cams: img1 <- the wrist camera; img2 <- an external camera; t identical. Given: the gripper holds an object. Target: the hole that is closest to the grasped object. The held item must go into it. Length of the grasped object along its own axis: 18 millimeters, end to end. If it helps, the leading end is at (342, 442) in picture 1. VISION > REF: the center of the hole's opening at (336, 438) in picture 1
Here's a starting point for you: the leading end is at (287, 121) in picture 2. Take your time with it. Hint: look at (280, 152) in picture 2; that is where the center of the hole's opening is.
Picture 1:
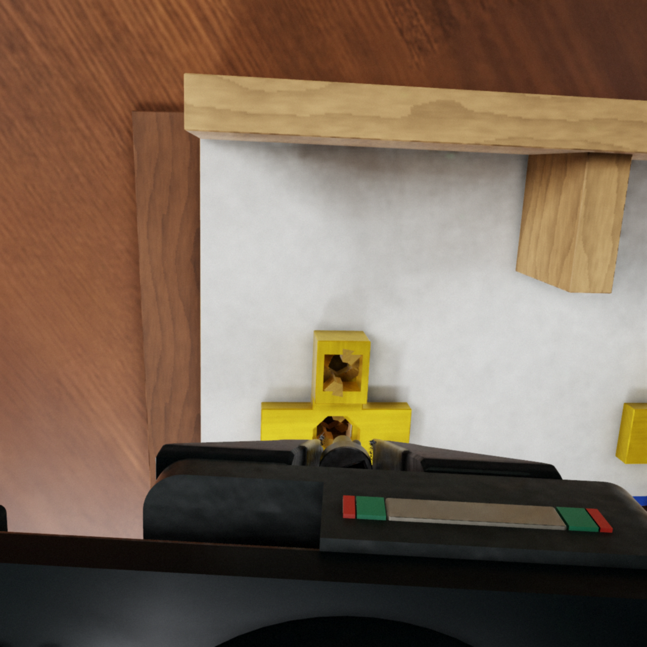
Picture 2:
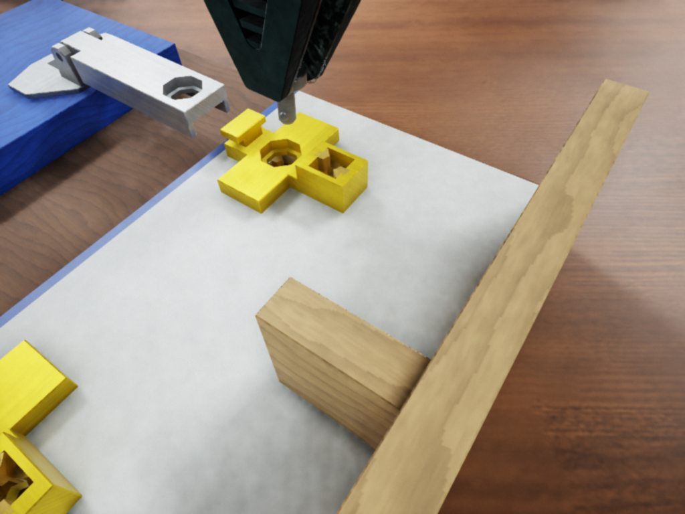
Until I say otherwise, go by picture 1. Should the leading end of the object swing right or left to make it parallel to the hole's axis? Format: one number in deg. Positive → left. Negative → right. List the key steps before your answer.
Leading end at (342, 442)
10 mm back along its center line: (343, 457)
If it were straight, that would be at (347, 457)
The difference has a component of 3.3 px left
At about 3.6 px/mm, that's 3.3 / 3.6 = 0.9 mm
Its back end leans asin(0.9 / 10) = 5° that way, so its leading end points right
=> 5
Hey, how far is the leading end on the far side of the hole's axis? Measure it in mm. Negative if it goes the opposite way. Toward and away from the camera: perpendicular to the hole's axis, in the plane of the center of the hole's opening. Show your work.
Picture 1: leading end at (342, 442), hole at (336, 438)
Picture 2: leading end at (287, 121), hole at (280, 152)
Let g be the gap along the axis, d the offset away from picture 1's camera, and s the offset to the right in picture 1
s ≈ 1.4 mm
In picture 1 it looks 1.7 mm out along the axis: 0.42 g + 0.91 d - 0.01 s = 1.7
In picture 2 it looks 9.8 mm out along the axis: 0.77 g + 0.29 d - 0.57 s = 9.8
Solving: g = 15.8 mm, d = -5.4 mm
=> -5.4
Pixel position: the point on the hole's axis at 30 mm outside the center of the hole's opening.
(350, 483)
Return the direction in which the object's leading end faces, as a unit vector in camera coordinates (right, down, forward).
[-0.02, -0.25, 0.97]
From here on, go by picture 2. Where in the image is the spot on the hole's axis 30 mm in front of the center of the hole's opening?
(267, 79)
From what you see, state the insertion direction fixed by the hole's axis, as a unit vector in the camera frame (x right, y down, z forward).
[0.03, 0.60, 0.80]
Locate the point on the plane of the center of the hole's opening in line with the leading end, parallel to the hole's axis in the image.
(293, 157)
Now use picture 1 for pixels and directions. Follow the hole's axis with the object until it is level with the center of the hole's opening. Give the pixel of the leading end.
(335, 421)
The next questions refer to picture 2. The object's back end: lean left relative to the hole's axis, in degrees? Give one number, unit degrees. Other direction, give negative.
-3
